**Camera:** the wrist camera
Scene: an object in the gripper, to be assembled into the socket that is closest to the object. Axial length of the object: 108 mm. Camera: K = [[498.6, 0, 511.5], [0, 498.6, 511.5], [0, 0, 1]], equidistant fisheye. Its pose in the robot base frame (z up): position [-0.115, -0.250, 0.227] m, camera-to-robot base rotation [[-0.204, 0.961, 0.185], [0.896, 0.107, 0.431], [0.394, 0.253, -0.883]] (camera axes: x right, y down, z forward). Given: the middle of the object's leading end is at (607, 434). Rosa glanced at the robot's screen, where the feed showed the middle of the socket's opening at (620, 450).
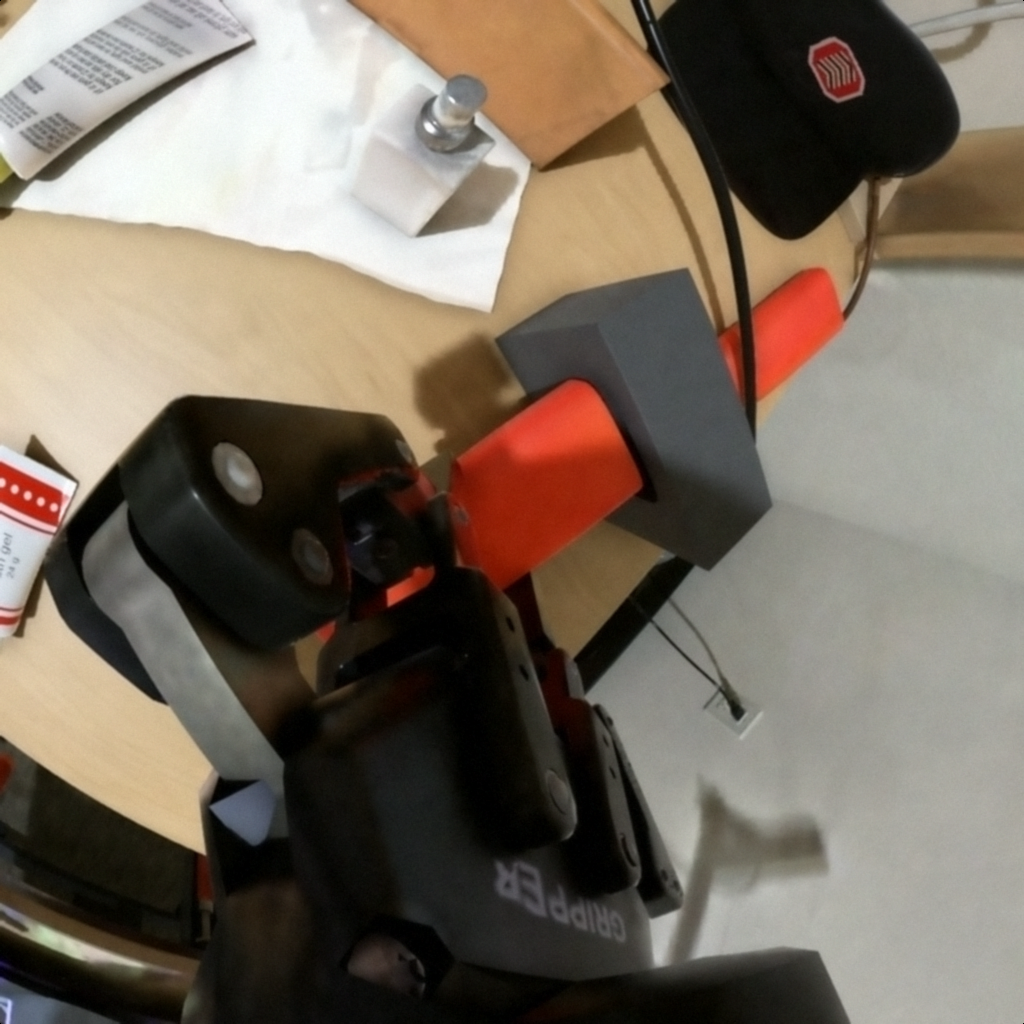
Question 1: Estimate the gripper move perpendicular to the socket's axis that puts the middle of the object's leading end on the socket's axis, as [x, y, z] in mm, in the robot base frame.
[6.1, 6.1, -2.0]
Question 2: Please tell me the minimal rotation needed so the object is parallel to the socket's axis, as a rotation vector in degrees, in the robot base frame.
[-3, -3, 0]
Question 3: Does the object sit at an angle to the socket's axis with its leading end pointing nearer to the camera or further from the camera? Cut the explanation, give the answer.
Nearer
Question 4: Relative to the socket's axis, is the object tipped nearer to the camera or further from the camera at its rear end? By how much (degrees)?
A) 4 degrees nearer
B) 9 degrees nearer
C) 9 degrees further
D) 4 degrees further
D
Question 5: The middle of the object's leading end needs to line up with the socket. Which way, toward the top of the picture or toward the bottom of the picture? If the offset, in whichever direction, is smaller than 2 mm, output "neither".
Down
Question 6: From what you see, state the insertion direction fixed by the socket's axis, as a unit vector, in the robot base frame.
[-0.71, 0.71, 0.00]
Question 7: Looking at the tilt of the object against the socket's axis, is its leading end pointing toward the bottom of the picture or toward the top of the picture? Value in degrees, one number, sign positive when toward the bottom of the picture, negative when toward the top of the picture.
2
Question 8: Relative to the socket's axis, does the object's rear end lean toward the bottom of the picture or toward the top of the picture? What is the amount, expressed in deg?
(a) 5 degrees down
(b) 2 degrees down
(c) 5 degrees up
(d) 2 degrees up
d
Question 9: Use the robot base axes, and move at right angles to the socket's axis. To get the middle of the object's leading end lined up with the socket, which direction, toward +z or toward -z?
-z
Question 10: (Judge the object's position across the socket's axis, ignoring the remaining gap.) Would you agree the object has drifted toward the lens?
Yes
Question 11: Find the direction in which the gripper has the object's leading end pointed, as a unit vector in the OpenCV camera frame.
[0.80, -0.59, 0.11]
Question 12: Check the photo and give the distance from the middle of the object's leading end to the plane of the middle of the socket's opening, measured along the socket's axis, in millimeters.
3
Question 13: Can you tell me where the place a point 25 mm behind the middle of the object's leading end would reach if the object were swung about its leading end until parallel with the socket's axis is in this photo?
(547, 480)
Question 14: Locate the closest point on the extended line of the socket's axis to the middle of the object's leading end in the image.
(614, 454)
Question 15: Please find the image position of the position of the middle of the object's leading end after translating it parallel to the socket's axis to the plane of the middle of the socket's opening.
(613, 429)
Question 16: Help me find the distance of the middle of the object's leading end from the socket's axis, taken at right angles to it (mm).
9
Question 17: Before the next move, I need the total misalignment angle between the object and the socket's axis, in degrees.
4
